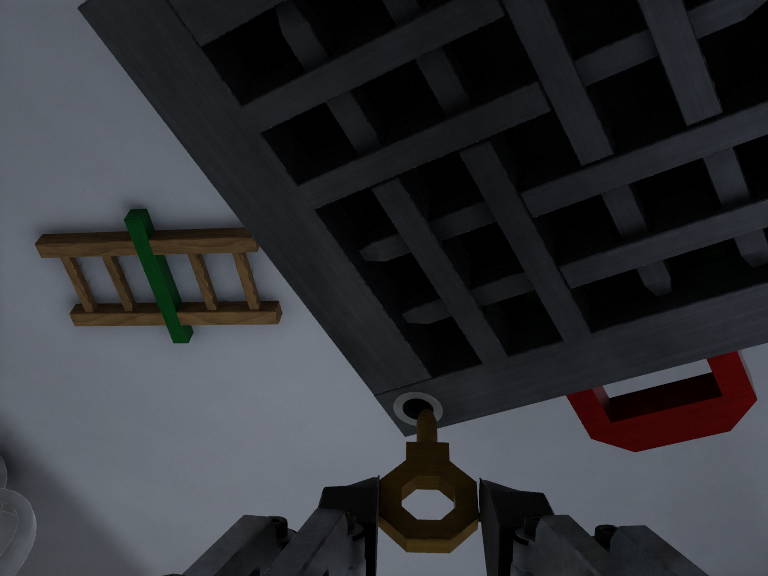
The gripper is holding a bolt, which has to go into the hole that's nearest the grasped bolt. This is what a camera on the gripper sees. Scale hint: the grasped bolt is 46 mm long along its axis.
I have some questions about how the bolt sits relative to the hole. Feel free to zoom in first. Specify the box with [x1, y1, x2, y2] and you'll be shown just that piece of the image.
[360, 370, 490, 500]
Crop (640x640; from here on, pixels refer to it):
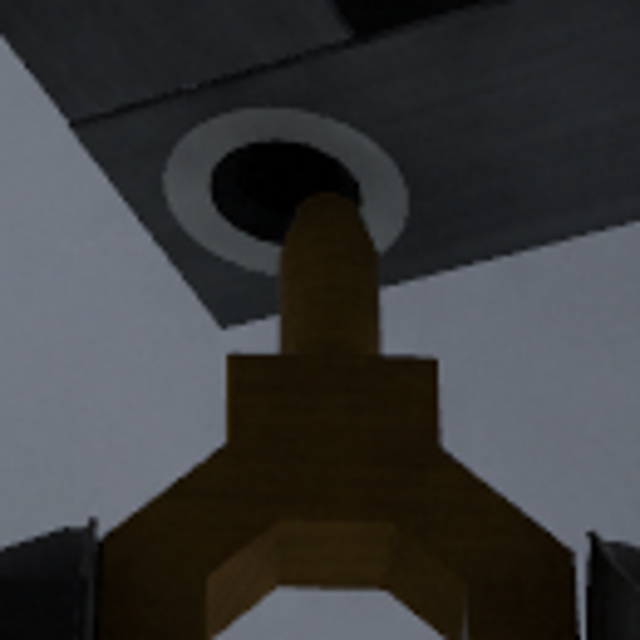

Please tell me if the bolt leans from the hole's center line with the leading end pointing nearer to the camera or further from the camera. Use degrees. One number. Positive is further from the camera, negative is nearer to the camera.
1

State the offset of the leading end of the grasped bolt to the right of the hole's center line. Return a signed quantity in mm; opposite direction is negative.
2.7

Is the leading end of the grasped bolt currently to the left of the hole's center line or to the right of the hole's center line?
right

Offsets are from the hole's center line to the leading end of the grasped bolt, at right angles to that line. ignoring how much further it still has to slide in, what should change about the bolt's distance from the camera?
make it farther

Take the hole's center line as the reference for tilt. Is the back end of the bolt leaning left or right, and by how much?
Right, 7°

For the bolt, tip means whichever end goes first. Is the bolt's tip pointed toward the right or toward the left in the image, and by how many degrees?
Toward the left, 7°

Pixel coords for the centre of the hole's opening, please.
(285, 193)

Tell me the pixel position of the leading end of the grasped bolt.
(328, 210)

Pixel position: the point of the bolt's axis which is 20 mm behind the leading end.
(332, 475)

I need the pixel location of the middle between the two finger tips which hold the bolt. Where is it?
(332, 561)

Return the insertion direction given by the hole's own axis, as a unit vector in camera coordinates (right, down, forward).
[0.15, -0.63, 0.76]

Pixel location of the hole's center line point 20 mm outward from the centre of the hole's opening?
(245, 451)

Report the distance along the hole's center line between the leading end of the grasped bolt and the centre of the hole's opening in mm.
3.4 mm

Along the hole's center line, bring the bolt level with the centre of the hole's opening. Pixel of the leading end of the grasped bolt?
(334, 168)

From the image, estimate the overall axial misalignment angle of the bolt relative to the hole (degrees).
7
